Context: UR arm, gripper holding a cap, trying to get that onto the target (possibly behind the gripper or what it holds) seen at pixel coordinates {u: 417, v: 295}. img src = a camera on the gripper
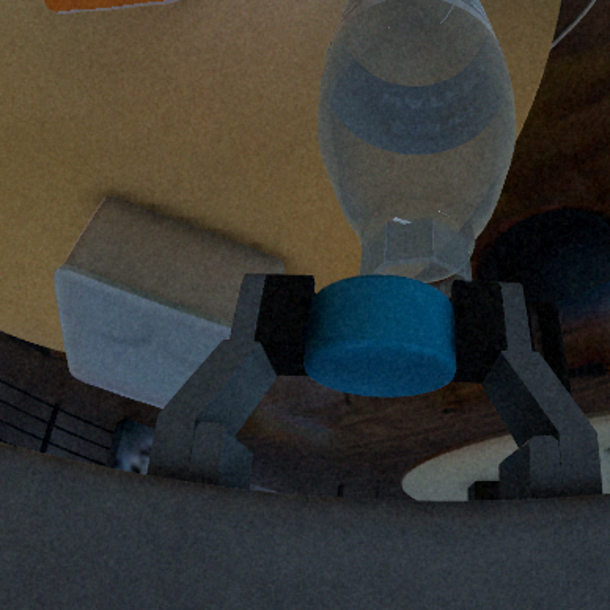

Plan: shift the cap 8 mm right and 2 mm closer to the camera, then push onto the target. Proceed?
Not yet. Tilt the cap's rear end 7 degrees closer to the camera, pivoting on its leading end. Then make that move, and guide it straight on.
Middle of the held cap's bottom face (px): [382, 310]
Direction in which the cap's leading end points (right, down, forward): [0.05, -0.89, 0.46]
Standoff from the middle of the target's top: 3 mm
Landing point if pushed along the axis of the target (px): [382, 298]
